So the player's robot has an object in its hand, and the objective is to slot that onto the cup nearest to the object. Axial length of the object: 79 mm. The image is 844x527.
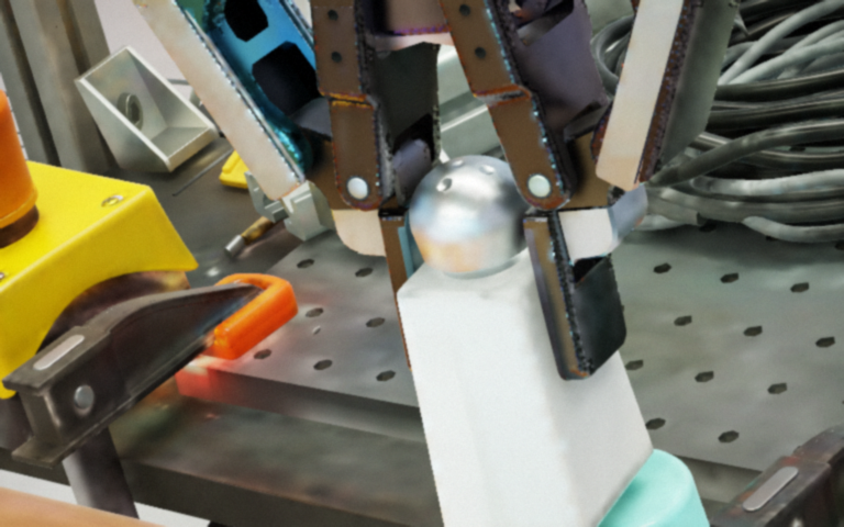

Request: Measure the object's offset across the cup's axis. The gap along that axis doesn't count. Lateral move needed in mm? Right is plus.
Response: 10.8 mm
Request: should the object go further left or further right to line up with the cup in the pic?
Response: further right
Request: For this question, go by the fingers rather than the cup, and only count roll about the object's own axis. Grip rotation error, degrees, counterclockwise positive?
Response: -2°
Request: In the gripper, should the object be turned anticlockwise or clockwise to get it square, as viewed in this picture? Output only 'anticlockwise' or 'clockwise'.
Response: anticlockwise
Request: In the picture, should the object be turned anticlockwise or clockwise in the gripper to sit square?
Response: anticlockwise
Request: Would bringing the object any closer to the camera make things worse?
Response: Yes
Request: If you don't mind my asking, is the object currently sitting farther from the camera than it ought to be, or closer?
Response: closer
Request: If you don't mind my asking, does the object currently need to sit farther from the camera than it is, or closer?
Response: farther
